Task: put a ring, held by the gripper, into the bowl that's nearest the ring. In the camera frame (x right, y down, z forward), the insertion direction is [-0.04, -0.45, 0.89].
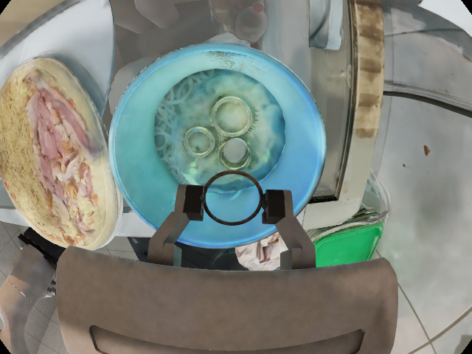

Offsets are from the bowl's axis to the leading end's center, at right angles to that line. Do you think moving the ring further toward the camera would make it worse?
No

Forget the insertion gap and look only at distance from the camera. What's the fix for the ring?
Move it toward the camera.

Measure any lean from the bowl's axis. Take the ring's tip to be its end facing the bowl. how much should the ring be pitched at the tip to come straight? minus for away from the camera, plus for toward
+7°

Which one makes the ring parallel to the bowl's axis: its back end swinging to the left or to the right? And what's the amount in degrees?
0°
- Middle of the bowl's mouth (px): [214, 166]
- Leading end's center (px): [232, 198]
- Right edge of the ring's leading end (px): [262, 199]
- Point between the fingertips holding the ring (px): [234, 188]
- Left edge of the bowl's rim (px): [114, 163]
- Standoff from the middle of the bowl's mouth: 21.3 mm
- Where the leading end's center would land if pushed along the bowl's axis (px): [231, 182]
